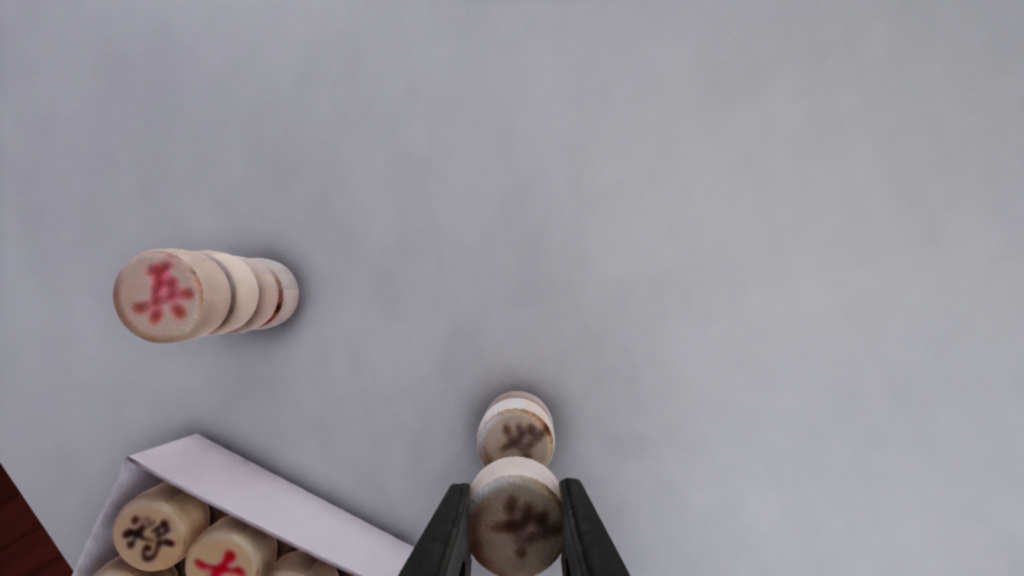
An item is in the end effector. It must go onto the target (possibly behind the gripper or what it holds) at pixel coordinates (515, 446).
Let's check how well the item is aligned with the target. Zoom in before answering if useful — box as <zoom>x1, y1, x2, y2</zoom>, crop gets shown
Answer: <zoom>420, 356, 640, 576</zoom>
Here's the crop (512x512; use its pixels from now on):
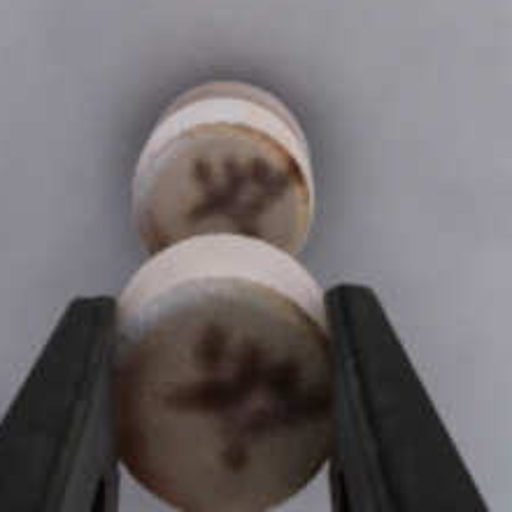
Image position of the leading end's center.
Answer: [223, 341]
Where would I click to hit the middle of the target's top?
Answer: [222, 209]
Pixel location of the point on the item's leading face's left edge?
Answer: [111, 339]
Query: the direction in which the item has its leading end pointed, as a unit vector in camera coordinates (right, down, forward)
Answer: [0.02, 0.01, 1.00]
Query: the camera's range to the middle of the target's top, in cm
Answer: 12.4 cm
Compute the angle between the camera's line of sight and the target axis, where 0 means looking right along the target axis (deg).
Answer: 27°
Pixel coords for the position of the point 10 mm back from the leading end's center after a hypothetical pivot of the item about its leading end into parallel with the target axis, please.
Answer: [222, 406]
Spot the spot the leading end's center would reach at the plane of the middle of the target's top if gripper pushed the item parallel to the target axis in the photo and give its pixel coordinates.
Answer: [223, 240]
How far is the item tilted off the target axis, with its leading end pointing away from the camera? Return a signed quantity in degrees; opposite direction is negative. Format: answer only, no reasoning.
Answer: 3
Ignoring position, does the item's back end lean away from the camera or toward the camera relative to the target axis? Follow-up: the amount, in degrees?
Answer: toward, 3°
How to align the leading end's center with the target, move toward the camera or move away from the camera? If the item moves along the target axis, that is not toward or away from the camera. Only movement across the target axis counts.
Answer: toward
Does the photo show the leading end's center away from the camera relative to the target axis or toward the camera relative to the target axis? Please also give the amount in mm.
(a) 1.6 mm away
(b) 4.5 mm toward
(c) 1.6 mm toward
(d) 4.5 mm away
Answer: d
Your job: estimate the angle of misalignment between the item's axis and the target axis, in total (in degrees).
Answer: 3°
